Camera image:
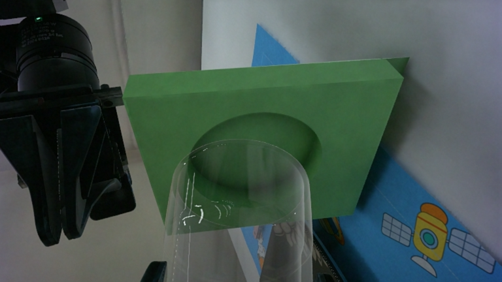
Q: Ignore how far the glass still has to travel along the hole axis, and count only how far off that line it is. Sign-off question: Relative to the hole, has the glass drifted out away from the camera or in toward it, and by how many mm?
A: Out away from the camera, 6.7 mm
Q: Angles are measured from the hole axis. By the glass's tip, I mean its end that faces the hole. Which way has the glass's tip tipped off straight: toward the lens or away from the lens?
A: Away from the lens, by 2°.
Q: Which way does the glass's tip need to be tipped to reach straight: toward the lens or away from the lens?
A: Toward the lens, by 2°.
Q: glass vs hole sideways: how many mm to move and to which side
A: 11.7 mm, right
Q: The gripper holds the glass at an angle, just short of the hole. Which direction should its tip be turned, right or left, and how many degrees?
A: Left, 8 degrees
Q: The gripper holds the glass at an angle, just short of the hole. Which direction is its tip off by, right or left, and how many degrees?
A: Right, 8 degrees
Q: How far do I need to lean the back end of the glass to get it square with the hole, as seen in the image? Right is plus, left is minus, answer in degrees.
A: 8°
